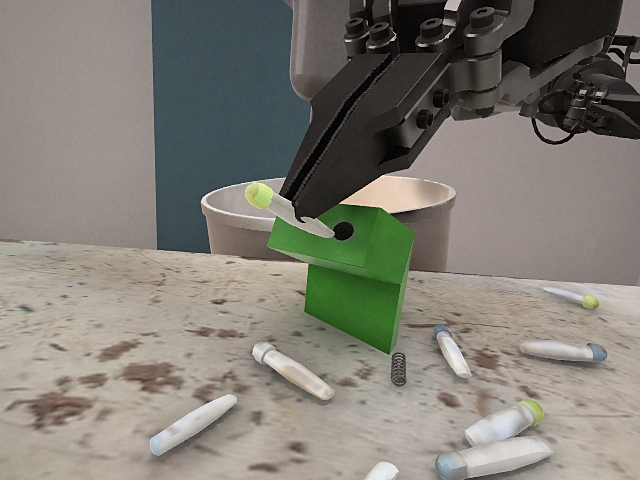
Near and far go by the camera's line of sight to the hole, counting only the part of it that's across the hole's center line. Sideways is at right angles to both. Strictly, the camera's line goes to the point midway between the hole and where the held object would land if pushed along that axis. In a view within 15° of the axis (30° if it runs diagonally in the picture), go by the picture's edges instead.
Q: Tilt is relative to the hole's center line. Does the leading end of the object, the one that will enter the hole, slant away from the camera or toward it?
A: toward
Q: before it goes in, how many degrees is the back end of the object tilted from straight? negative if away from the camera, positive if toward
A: -5°
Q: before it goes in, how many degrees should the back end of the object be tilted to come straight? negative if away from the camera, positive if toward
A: +5°
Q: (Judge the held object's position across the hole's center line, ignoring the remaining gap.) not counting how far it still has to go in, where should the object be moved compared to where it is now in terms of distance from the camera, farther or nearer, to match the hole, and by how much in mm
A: nearer, 0.9 mm
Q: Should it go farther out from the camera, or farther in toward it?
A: Farther in toward the camera, 0.9 mm.
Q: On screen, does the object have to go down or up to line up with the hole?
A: Up
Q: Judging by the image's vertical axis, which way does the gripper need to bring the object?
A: Up
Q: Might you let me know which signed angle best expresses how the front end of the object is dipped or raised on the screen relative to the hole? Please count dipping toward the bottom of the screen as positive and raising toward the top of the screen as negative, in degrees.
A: +2°
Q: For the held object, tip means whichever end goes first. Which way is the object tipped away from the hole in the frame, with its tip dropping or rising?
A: dropping
